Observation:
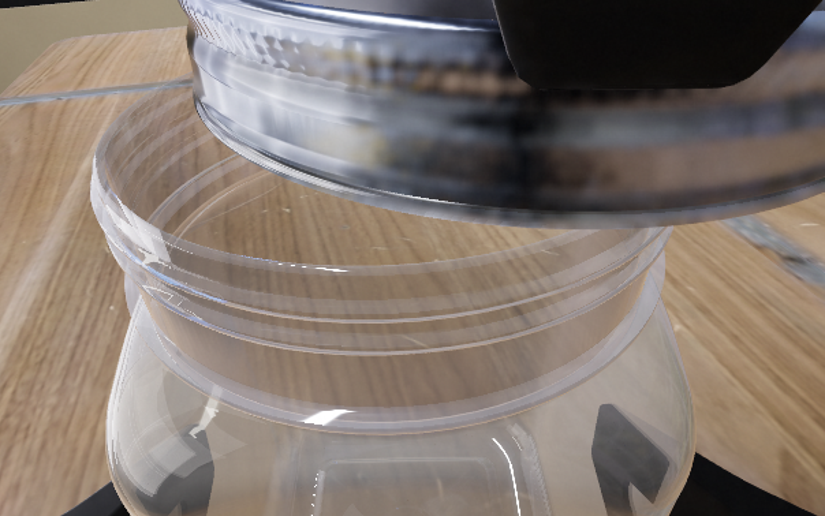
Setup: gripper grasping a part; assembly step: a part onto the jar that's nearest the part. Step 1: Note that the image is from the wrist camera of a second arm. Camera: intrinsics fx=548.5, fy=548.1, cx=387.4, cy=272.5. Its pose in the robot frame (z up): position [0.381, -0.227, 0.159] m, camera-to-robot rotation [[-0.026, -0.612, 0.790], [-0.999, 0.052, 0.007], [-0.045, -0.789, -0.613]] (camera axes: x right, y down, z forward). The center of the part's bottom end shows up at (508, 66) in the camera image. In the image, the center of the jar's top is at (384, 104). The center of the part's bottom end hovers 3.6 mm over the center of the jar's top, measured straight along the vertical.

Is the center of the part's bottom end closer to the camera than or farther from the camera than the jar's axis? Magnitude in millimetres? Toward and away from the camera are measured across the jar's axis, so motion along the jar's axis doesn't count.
Farther, 5 mm

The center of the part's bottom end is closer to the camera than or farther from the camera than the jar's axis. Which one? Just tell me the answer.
Farther

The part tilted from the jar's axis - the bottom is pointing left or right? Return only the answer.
Left

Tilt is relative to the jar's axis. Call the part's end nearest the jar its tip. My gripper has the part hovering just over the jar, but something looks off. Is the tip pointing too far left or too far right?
Too far left.

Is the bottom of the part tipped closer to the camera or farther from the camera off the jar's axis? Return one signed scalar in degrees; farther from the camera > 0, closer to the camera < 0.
0

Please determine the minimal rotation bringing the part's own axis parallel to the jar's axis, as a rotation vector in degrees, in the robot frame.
[-2, 0, 0]

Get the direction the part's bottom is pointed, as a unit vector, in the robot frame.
[0.00, 0.03, -1.00]

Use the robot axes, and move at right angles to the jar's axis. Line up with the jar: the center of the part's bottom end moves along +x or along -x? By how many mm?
-x, 2 mm
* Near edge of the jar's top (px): (340, 274)
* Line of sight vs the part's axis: 73°
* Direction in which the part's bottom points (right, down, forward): [0.02, 0.79, 0.61]
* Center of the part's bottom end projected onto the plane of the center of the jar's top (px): (506, 91)
